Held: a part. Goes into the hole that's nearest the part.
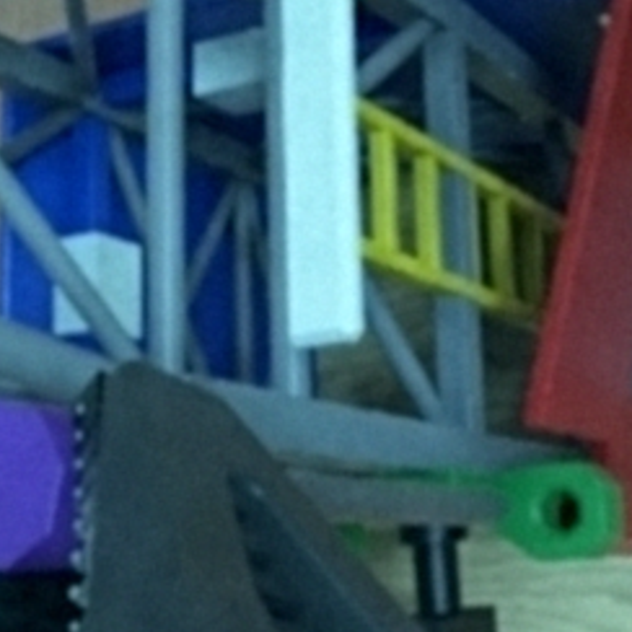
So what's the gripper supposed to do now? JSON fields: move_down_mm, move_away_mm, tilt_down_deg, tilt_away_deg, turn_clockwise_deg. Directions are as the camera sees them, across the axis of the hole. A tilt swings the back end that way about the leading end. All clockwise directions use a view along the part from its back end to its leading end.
{"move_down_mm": -0.1, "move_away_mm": -8.5, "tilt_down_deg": -1, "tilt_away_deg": 1, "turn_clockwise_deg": 0}
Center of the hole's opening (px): [556, 511]
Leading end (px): [504, 507]
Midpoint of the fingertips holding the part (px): [75, 460]
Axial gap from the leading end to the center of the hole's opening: 2.0 mm
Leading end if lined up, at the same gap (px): [552, 510]
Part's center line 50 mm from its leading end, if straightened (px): [359, 493]
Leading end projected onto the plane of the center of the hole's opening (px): [509, 507]
